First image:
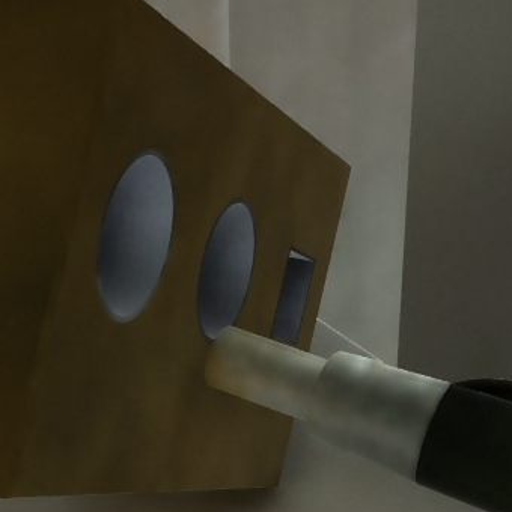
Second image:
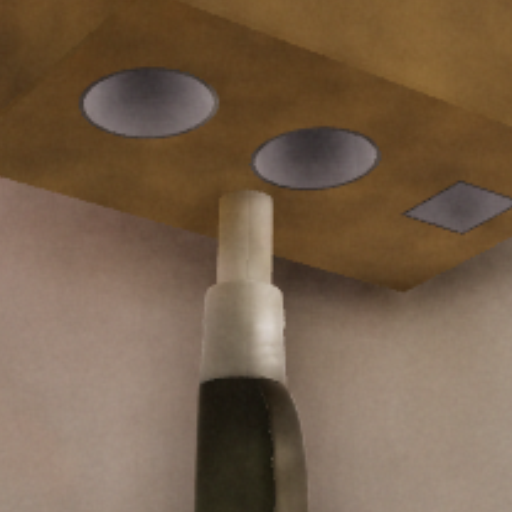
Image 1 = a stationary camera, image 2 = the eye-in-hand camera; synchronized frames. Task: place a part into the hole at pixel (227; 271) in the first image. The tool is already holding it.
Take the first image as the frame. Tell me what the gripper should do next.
Swing the part's back end 7° toward the top of the picture, pivoting on its leading end. Shift the part 8.1 mm toward the top of the picture and 4.0 mm to the far side. Then guide it straight in.
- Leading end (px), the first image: (217, 354)
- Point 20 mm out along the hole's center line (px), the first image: (422, 311)
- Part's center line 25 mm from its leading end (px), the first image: (463, 443)
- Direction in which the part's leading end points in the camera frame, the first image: [-0.89, -0.32, 0.32]
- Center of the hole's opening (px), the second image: (315, 159)
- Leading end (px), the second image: (246, 198)
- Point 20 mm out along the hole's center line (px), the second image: (327, 323)
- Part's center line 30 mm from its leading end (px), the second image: (244, 457)
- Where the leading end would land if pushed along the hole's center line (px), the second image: (245, 180)
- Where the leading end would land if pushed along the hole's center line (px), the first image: (195, 349)
